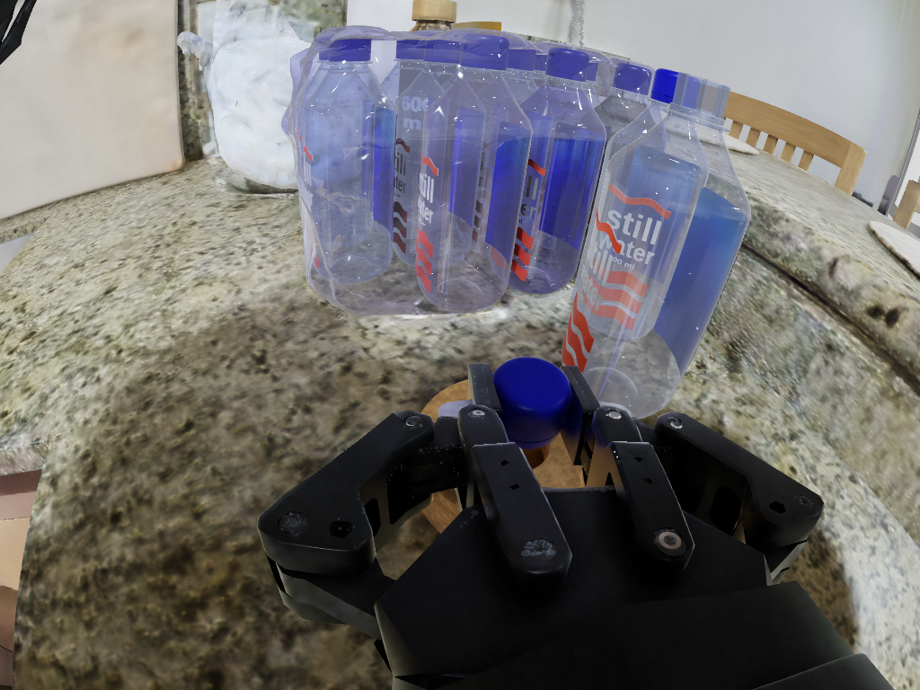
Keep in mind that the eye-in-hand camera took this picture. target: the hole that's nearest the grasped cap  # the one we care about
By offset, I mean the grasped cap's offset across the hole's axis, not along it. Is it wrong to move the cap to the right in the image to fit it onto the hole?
Yes

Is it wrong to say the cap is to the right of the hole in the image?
No

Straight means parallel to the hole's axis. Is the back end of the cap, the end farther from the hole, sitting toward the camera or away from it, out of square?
Toward the camera

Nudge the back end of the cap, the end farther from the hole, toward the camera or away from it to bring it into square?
Away from it

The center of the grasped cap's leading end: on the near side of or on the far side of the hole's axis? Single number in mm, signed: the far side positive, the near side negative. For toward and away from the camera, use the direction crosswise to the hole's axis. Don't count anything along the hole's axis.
-4.4

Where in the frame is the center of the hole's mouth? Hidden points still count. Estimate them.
(510, 438)

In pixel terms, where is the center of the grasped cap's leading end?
(523, 418)

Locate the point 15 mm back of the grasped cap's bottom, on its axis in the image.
(530, 391)

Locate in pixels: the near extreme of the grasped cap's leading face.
(515, 448)

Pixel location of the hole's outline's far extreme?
(518, 411)

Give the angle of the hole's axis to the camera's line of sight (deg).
41

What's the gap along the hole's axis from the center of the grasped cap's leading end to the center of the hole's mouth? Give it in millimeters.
18.2 mm

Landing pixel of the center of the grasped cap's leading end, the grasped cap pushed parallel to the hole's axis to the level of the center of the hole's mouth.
(515, 448)

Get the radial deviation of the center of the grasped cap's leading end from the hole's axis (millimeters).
5.3
